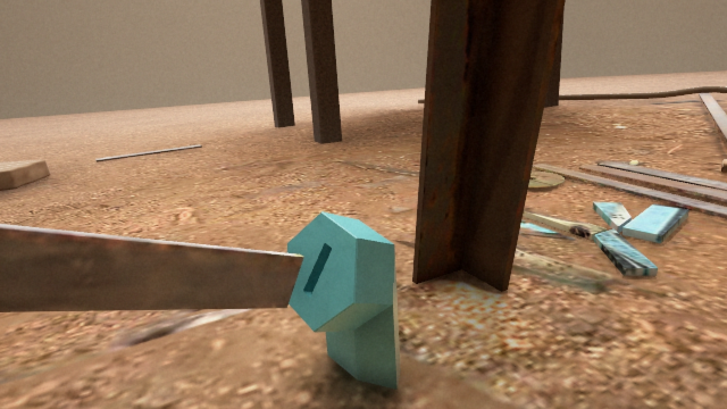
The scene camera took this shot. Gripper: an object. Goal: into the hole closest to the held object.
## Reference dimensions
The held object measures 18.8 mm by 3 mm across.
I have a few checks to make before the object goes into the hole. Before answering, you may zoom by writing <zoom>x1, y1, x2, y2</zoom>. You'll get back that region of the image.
<zoom>60, 49, 420, 409</zoom>
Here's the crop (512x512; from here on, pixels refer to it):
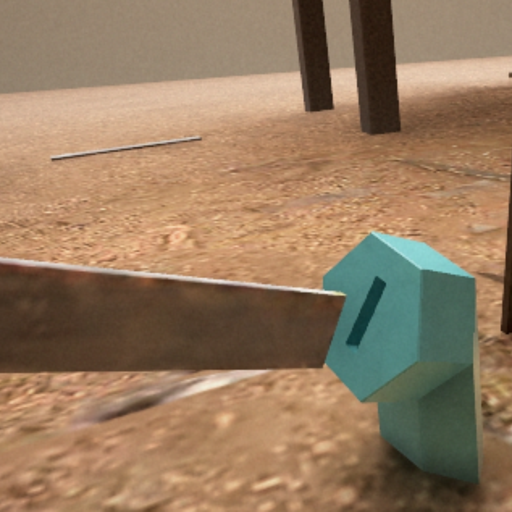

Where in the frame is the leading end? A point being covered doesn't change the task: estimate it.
x=332, y=330

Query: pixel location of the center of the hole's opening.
x=365, y=314

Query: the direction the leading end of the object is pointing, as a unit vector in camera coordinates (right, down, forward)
[0.67, 0.16, 0.72]

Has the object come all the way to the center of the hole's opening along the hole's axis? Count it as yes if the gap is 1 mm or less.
no

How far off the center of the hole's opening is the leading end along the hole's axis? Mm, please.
12.4 mm

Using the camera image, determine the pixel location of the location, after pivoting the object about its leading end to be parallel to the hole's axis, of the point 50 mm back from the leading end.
x=114, y=317

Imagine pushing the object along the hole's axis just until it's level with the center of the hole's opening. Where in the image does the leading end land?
x=370, y=332

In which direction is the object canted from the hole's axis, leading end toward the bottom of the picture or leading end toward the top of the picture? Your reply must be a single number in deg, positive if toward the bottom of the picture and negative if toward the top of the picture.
-1

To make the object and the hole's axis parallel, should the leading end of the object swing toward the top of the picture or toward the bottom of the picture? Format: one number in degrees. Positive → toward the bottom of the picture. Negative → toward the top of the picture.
1

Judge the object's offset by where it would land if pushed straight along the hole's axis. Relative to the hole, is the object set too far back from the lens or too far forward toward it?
Too far forward toward the lens, 2.3 mm.

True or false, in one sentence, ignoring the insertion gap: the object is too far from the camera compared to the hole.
False, it is not too far from the camera.

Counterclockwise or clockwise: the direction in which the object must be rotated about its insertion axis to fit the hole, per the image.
clockwise

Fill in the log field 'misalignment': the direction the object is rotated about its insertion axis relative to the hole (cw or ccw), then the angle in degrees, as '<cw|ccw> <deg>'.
ccw 7
